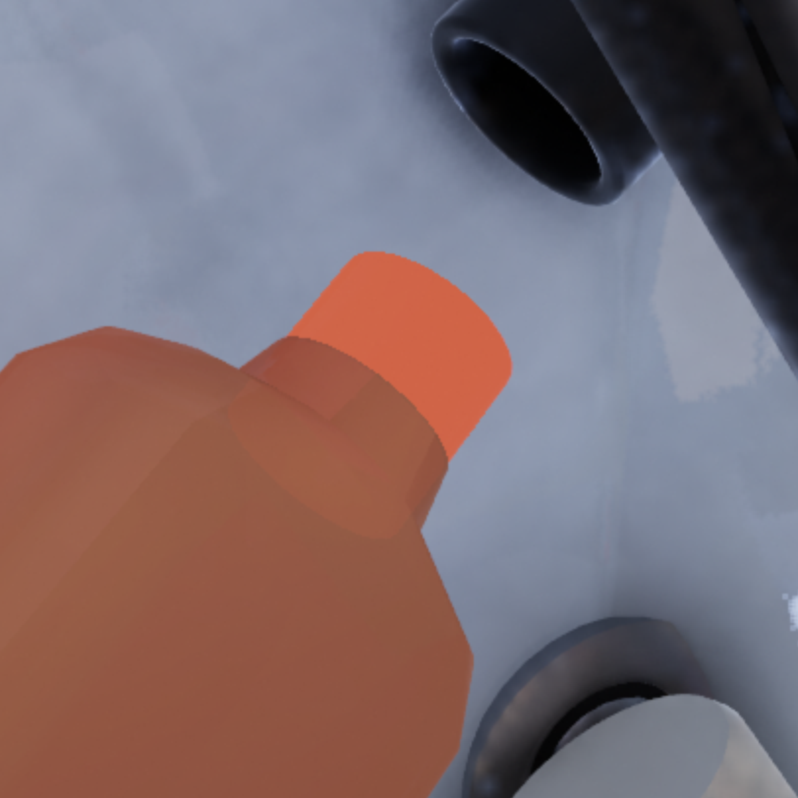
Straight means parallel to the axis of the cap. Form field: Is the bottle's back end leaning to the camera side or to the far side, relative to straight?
The back end leans 16° to the camera side.
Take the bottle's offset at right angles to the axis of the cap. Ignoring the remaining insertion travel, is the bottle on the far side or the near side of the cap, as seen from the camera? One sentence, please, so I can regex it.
It is on the near side.
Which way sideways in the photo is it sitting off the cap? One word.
right
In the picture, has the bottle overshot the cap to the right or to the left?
It has overshot to the right.
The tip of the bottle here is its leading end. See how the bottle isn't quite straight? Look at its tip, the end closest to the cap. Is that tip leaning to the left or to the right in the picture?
Left
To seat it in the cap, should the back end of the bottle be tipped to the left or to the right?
left
